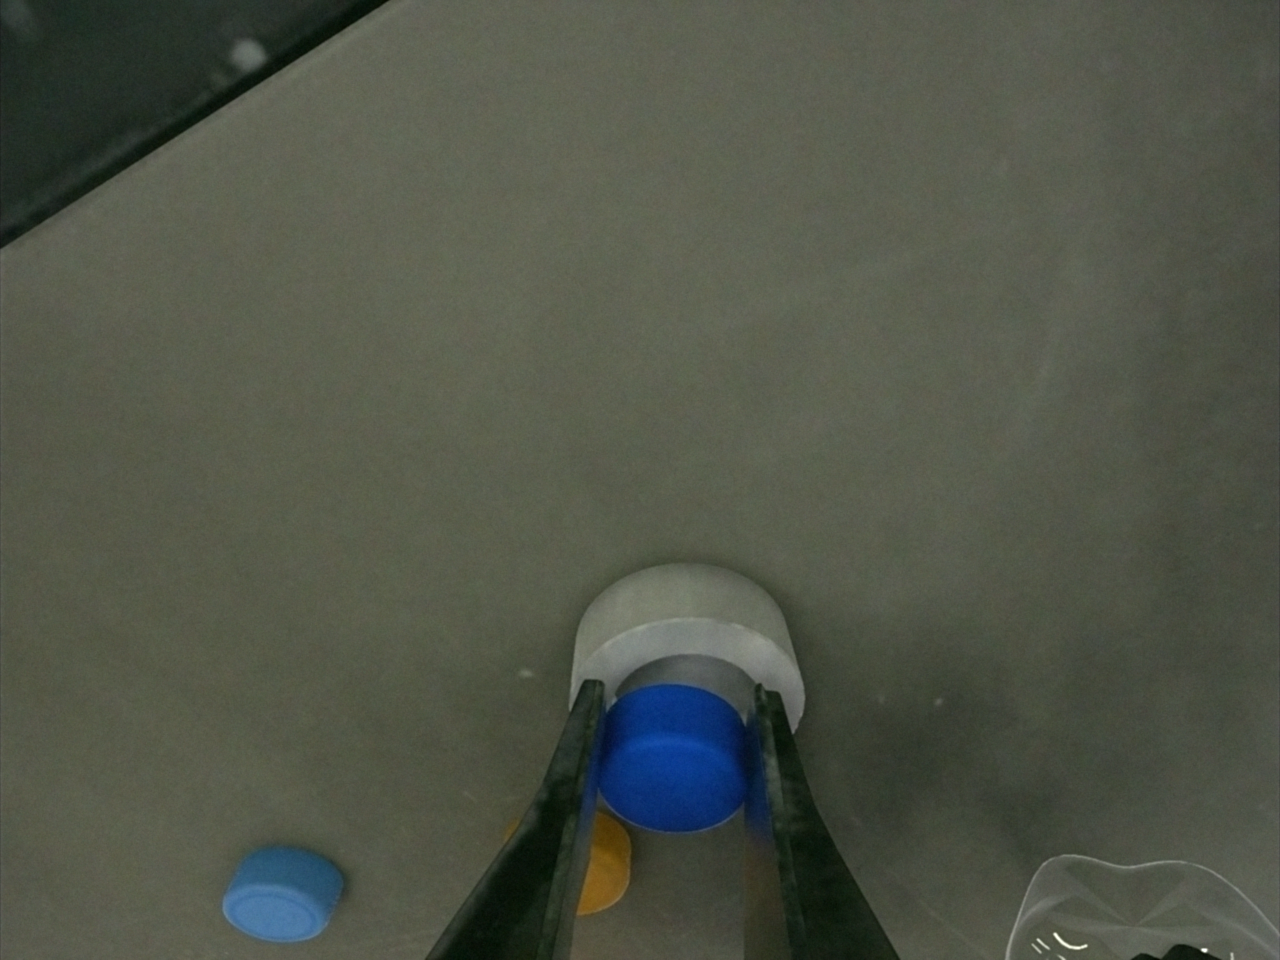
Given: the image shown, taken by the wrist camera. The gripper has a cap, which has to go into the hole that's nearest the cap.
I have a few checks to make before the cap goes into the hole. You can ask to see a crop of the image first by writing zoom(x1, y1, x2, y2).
zoom(570, 550, 880, 860)
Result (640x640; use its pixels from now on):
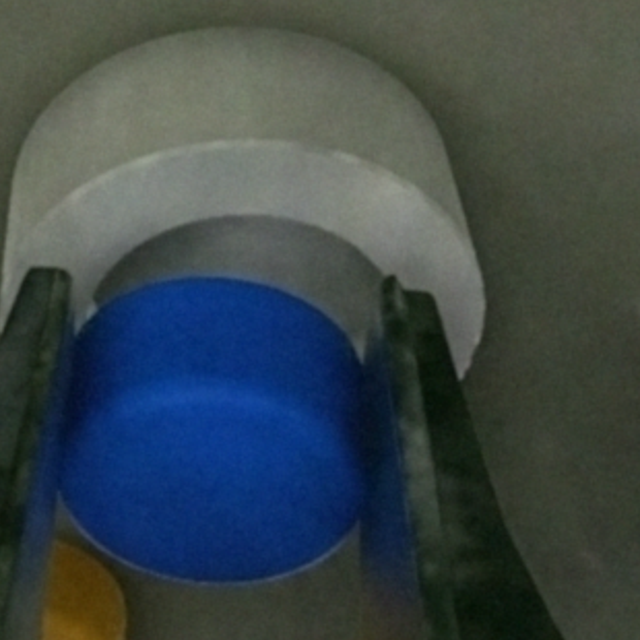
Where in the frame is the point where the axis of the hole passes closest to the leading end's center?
(247, 407)
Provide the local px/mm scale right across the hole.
8.9
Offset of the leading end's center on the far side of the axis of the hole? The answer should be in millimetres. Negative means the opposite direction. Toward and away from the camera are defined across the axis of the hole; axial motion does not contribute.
-4.2
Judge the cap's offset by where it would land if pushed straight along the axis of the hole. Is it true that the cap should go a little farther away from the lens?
Yes
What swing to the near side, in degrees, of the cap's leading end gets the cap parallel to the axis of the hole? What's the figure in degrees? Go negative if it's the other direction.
-1
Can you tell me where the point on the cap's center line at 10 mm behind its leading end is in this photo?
(211, 467)
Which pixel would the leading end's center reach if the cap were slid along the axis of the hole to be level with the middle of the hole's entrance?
(209, 305)
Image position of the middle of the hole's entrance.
(241, 329)
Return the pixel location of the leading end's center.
(213, 382)
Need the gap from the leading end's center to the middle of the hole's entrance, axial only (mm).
10.4
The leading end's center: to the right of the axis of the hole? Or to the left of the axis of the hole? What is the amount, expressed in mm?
3.3 mm left
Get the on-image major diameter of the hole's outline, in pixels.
311
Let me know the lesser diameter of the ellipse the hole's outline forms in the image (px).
218
